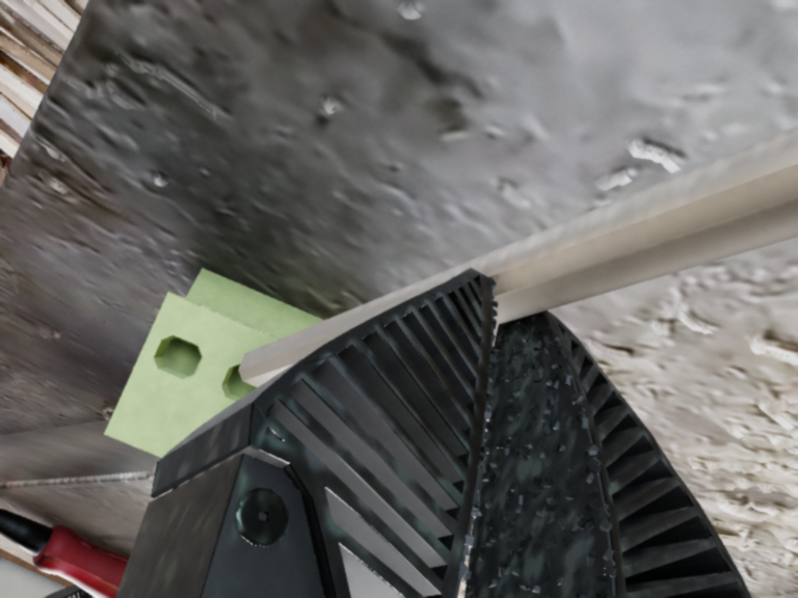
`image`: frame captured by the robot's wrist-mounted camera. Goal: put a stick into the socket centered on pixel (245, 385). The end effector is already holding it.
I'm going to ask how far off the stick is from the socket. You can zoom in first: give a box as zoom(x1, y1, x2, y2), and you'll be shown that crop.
zoom(190, 280, 350, 440)
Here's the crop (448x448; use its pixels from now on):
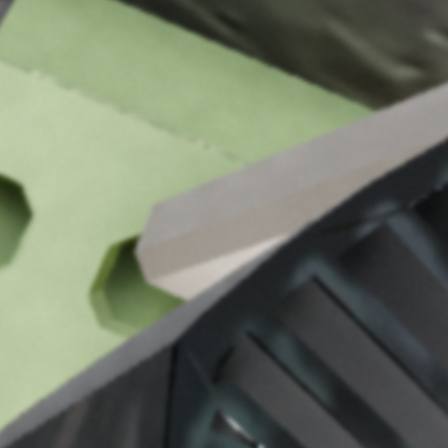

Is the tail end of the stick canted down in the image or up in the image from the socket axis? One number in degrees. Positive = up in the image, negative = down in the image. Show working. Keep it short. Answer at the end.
Leading end at [196, 252]
20 mm back along its center line: [285, 220]
If it were straight, that would be at [180, 259]
The difference has a component of 37.6 px up in the image
At about 12.59 px/mm, that's 37.6 / 12.59 = 3.0 mm
Its tail end leans asin(3.0 / 20) = 9° that way, so its leading end points down in the image
Final answer: 9

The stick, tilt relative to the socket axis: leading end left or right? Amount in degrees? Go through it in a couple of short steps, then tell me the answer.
Leading end at [196, 252]
20 mm back along its center line: [285, 220]
If it were straight, that would be at [180, 259]
The difference has a component of 103.6 px right
At about 12.67 px/mm, that's 103.6 / 12.67 = 8.2 mm
Its tail end leans asin(8.2 / 20) = 24° that way, so its leading end points left
Final answer: Left, 24 degrees

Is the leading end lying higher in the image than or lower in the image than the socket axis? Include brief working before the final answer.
Leading end at [196, 252], socket at [154, 294]
Gap along the axis ≈ 18.5 mm
Pushed straight in, it lands at [208, 246]
Its miss has a component of 47.5 px up in the image
Scale that way ≈ 10.58 px/mm
Offset = 47.5 / 10.58 = 4.5 mm
Final answer: Higher
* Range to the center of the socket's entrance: 23.1 cm
